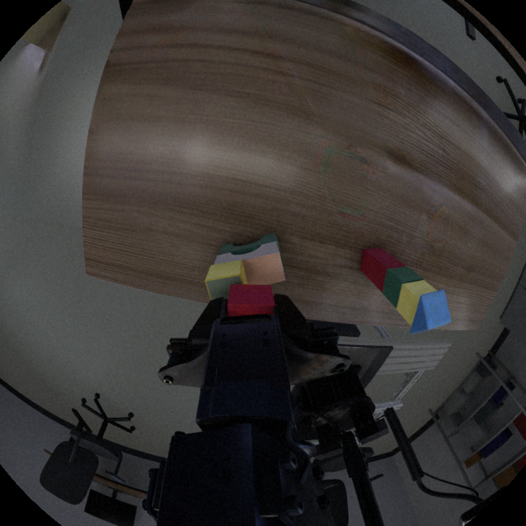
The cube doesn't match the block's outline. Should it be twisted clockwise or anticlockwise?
anticlockwise
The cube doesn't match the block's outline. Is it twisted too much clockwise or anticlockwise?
clockwise
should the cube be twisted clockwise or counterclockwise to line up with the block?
counterclockwise
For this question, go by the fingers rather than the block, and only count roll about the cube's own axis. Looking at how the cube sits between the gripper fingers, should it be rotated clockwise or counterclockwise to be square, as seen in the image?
Counterclockwise
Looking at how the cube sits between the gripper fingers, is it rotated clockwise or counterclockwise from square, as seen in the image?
Clockwise
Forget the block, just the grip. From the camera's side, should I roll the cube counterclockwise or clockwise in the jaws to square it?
counterclockwise
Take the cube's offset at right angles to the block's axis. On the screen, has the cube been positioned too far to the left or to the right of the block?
It has been positioned too far to the right.
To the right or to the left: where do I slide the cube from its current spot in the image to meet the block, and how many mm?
To the left, 18.8 mm
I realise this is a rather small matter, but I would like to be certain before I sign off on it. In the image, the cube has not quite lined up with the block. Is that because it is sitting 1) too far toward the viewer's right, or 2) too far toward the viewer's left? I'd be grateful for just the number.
1
